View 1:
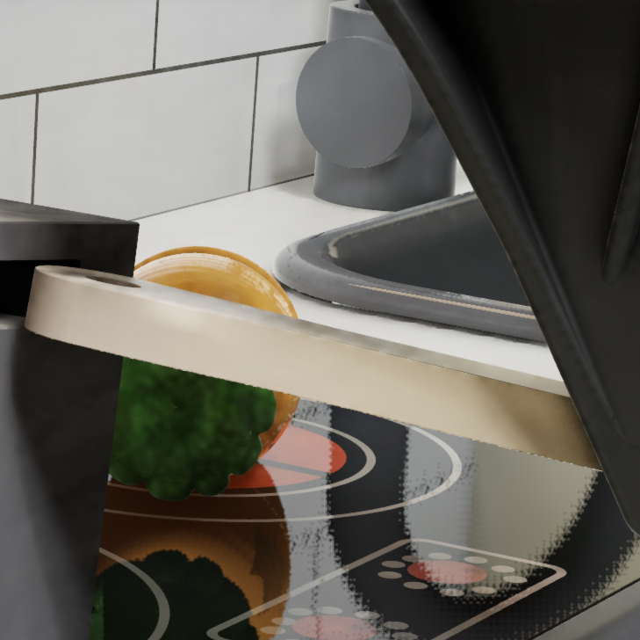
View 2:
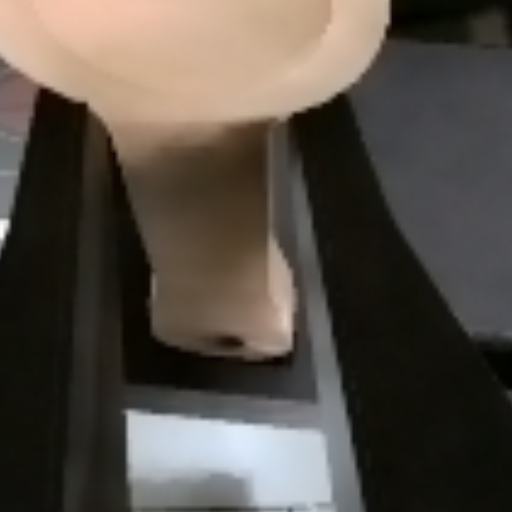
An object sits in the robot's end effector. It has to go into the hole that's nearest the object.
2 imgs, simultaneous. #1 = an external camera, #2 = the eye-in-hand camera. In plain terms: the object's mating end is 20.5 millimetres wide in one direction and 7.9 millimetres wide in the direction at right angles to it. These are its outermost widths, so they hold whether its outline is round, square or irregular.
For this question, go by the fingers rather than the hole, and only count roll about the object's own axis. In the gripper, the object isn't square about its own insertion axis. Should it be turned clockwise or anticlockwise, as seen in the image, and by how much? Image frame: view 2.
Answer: anticlockwise, 8.5°

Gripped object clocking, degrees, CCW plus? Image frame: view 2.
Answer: -8.5°

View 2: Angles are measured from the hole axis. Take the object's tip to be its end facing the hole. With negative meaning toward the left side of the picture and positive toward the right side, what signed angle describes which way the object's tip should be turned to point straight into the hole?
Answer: -5.2°

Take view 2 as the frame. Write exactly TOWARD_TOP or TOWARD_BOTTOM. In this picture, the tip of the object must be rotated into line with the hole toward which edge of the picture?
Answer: TOWARD_TOP

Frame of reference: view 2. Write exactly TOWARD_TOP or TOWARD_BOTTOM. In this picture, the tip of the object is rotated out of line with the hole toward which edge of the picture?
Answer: TOWARD_BOTTOM

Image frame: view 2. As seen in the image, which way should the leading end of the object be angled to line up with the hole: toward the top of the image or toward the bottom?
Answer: top
